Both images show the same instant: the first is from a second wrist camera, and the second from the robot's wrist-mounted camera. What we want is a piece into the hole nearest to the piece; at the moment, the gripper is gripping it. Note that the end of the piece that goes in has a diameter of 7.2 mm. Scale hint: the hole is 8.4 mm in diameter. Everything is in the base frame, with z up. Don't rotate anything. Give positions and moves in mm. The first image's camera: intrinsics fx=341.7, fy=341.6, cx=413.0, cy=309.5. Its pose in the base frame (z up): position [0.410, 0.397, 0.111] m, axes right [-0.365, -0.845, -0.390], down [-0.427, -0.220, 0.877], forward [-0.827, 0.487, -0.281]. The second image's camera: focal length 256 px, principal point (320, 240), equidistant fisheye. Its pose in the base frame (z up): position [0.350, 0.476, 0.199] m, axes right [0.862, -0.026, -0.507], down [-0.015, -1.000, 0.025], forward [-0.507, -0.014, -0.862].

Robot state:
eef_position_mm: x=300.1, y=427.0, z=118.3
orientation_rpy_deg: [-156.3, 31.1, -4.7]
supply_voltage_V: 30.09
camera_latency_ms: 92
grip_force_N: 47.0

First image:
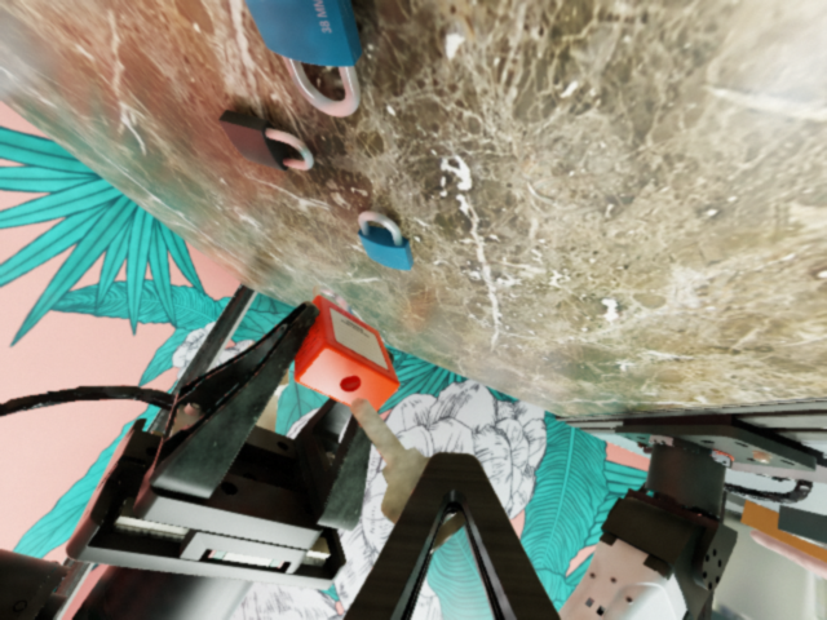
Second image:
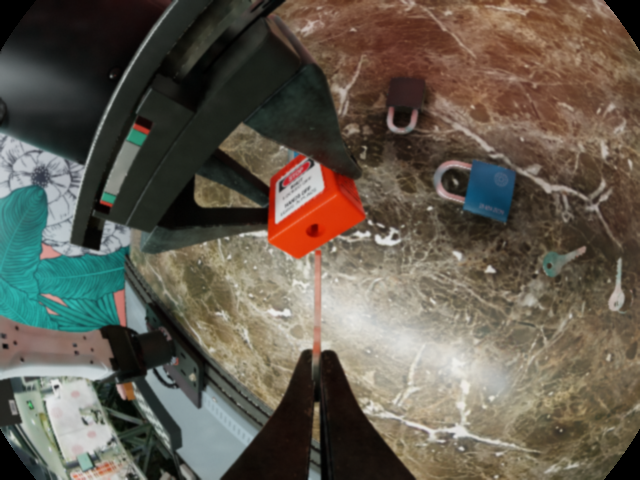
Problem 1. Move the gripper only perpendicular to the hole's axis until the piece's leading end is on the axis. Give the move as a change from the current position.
x=0.3, y=0.3, z=0.2
